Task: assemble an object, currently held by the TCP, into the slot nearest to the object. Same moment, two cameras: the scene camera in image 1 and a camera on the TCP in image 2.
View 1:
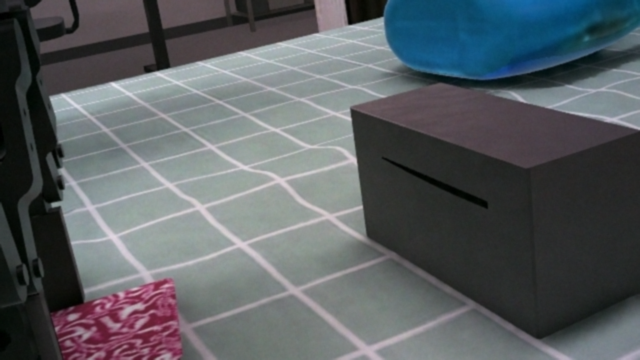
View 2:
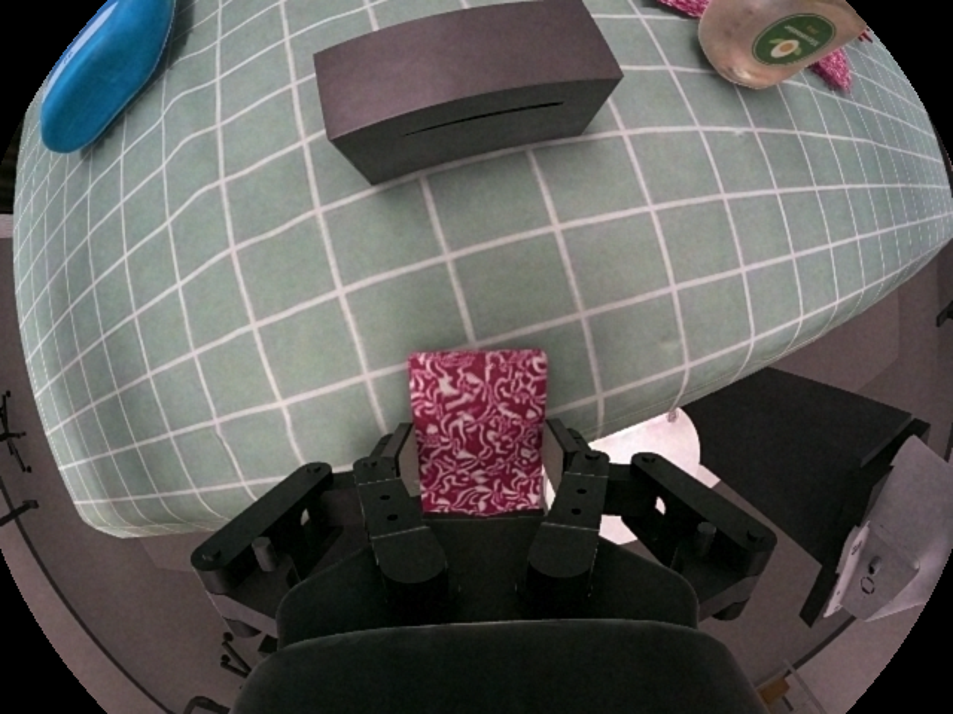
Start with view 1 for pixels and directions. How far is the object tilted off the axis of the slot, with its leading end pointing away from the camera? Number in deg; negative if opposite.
-15

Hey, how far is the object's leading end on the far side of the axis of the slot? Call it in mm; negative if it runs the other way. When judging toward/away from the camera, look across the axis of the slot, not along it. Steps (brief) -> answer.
View 1: leading end at [178, 313], slot at [429, 180]
View 2: leading end at [477, 350], slot at [483, 116]
Let g be the gap along the axis, d the offset away from view 1's camera, and s the offset downward in view 1
s ≈ 14.6 mm
In view 1 it looks 86.3 mm out along the axis: 0.87 g + 0.5 d - 0.02 s = 86.3
In view 2 it looks -28.9 mm across the axis (right is positive): -0.97 d + 0.26 s = -28.9
Solving: g = 80.2 mm, d = 33.7 mm
So: 33.7

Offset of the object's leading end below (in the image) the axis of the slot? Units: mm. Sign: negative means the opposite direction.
14.6

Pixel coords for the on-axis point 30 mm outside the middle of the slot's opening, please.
[345, 207]

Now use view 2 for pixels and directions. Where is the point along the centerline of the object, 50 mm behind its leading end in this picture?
[480, 459]

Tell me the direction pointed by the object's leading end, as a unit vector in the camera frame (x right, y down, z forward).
[-0.03, -0.97, -0.25]

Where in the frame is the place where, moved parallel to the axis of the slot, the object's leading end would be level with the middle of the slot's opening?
[423, 162]

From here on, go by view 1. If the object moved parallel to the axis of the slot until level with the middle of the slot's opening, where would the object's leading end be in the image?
[398, 238]
